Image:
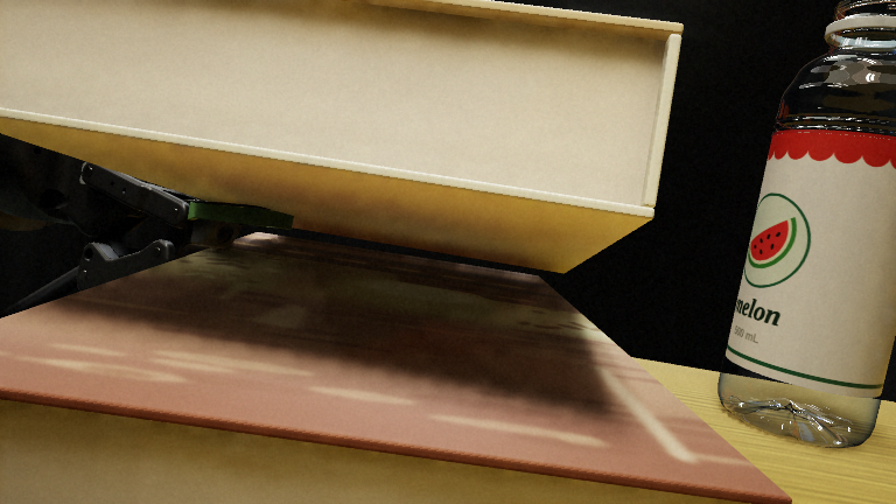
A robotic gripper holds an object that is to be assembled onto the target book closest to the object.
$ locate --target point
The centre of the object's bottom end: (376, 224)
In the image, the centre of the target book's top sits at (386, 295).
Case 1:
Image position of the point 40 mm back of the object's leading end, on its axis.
(394, 126)

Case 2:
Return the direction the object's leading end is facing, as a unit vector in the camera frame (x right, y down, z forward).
[-0.17, 0.98, -0.06]

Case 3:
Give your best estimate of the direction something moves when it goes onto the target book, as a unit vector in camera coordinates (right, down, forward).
[-0.16, 0.98, 0.11]

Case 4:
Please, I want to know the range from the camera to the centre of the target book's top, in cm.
25.2 cm

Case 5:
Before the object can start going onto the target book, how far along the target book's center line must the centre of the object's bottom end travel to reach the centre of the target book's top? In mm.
26.0 mm

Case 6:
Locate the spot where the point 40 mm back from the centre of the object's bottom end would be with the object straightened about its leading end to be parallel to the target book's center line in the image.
(391, 123)

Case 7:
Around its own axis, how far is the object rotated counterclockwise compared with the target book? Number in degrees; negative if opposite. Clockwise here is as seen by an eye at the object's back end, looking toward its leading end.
-10

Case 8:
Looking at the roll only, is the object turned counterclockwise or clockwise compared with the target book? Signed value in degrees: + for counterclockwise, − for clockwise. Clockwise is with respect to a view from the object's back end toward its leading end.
-10

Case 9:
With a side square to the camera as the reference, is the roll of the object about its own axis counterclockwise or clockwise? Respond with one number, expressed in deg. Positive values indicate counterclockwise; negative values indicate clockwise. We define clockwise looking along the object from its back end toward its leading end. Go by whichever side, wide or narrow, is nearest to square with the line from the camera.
-13

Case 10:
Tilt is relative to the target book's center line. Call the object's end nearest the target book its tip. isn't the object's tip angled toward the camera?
yes

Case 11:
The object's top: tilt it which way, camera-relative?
Toward the camera.

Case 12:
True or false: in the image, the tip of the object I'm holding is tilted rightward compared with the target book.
False

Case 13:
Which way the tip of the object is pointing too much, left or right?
It points too much to the left.

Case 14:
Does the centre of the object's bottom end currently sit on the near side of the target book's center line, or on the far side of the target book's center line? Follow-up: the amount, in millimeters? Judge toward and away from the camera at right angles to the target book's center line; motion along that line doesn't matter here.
Unclear from this view: probably between 4.0 mm to the far side and 14.0 mm to the far side. A closer look or another angle would help.
